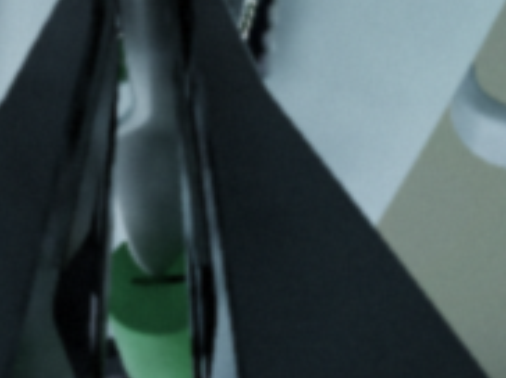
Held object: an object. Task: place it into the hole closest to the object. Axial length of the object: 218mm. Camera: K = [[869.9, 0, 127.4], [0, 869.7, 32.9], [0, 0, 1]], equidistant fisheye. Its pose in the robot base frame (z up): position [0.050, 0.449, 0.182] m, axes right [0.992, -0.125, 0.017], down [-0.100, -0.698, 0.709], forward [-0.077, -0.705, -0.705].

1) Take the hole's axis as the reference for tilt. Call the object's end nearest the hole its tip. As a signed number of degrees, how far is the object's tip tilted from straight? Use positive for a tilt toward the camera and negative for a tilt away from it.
-13°
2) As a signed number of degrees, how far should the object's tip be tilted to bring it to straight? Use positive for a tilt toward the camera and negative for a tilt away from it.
+13°
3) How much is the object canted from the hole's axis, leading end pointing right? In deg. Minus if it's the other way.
-2
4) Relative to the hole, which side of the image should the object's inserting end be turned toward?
Right
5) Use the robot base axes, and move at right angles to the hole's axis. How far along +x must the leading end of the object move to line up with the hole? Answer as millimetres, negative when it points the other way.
0.2
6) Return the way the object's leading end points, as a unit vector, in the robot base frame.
[-0.06, -0.97, -0.22]
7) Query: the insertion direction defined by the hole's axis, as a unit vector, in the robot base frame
[0.00, -1.00, 0.00]
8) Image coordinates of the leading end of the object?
[158, 274]
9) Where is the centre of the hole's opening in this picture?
[160, 280]
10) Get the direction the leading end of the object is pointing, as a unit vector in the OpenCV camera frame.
[0.06, 0.53, 0.85]
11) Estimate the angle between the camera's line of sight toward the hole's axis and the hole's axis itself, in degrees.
29
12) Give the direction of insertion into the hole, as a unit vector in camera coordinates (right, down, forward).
[0.13, 0.70, 0.71]
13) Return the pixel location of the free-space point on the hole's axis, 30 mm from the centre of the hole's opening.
[149, 227]
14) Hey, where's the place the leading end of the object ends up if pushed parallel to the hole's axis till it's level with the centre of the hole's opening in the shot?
[160, 280]
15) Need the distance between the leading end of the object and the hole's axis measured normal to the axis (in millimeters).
0.2
